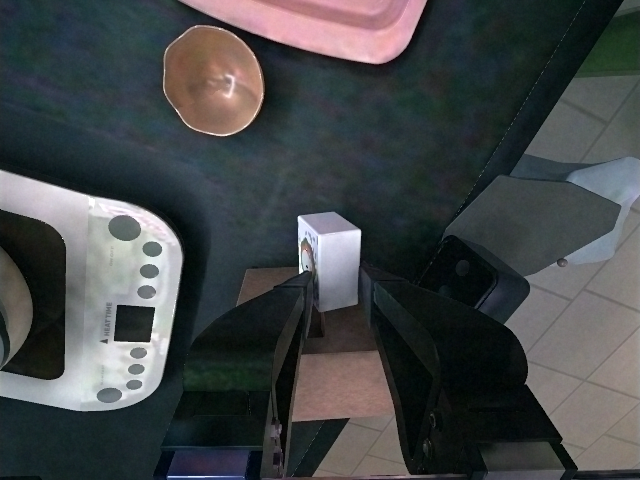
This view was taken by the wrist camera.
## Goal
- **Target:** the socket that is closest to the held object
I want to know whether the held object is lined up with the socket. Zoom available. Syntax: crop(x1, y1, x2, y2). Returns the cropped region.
crop(230, 150, 440, 360)
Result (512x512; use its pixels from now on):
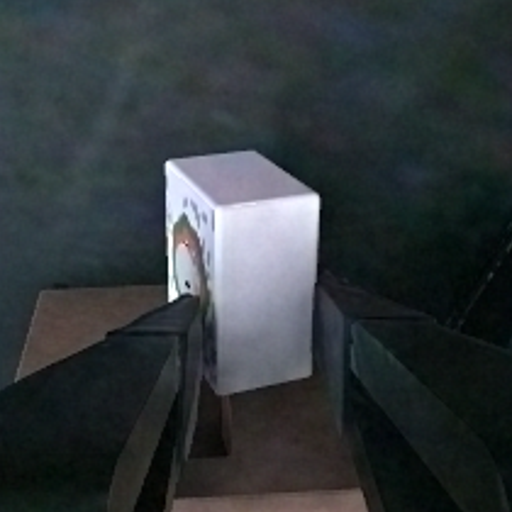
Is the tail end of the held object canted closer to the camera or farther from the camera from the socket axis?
Farther
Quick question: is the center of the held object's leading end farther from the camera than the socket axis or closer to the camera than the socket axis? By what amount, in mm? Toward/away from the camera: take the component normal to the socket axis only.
2.3 mm farther
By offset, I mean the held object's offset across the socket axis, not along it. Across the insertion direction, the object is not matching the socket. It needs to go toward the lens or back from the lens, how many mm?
Toward the lens, 2.3 mm.
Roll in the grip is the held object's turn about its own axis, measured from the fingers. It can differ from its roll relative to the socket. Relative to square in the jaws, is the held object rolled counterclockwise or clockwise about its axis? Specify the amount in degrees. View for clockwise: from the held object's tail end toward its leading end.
20° counterclockwise
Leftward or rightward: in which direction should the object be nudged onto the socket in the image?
Leftward
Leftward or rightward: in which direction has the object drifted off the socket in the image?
Rightward
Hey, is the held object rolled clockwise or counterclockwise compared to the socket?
Counterclockwise
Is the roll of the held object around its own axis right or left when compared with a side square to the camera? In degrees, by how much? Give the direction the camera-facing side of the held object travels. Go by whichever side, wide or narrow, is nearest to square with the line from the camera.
22° right
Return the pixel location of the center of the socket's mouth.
(176, 408)
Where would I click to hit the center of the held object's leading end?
(237, 349)
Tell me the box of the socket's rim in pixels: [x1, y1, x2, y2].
[118, 363, 236, 462]
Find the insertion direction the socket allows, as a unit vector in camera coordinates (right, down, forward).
[0.01, 0.91, 0.42]
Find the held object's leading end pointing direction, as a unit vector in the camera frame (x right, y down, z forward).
[0.00, 0.93, 0.37]
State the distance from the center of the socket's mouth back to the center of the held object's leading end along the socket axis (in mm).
12.1
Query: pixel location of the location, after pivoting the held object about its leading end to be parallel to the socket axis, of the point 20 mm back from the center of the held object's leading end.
(236, 260)
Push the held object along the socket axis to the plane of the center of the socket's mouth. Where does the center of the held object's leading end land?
(237, 399)
